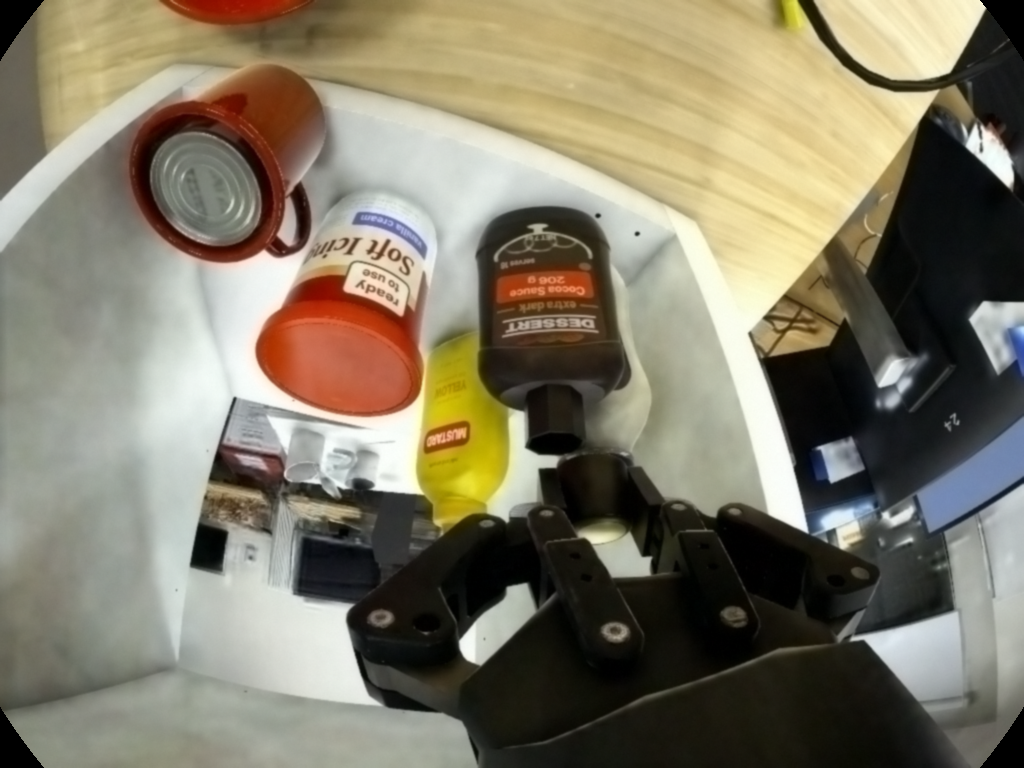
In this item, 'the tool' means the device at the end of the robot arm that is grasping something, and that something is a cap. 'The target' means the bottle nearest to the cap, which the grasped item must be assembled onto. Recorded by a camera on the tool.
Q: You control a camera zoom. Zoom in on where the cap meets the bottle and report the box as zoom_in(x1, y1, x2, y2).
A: zoom_in(440, 340, 660, 560)
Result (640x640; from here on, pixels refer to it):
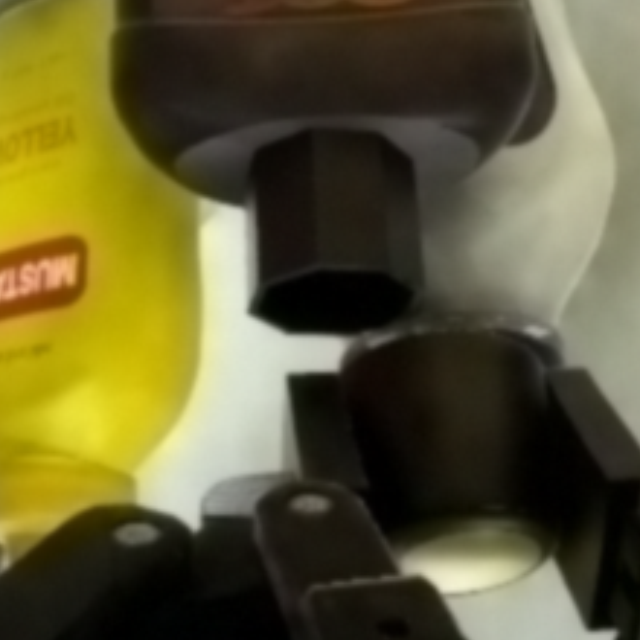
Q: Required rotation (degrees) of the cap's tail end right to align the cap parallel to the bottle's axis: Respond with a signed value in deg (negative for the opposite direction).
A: -2
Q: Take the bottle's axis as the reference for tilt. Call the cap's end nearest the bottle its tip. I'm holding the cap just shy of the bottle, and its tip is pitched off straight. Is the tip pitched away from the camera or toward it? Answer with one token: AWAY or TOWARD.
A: AWAY
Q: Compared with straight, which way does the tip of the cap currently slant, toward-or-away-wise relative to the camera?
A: Away from the camera
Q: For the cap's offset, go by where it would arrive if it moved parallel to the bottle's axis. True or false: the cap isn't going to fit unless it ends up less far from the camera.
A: True
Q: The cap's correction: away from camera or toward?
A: Toward the camera.
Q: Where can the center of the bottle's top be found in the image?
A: (335, 302)
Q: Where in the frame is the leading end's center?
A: (435, 393)
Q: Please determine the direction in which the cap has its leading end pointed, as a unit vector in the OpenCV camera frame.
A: [0.00, -0.70, 0.72]
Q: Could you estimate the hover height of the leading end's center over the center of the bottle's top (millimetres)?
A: 13.9
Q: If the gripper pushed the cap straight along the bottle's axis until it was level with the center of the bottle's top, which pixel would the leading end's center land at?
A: (428, 305)
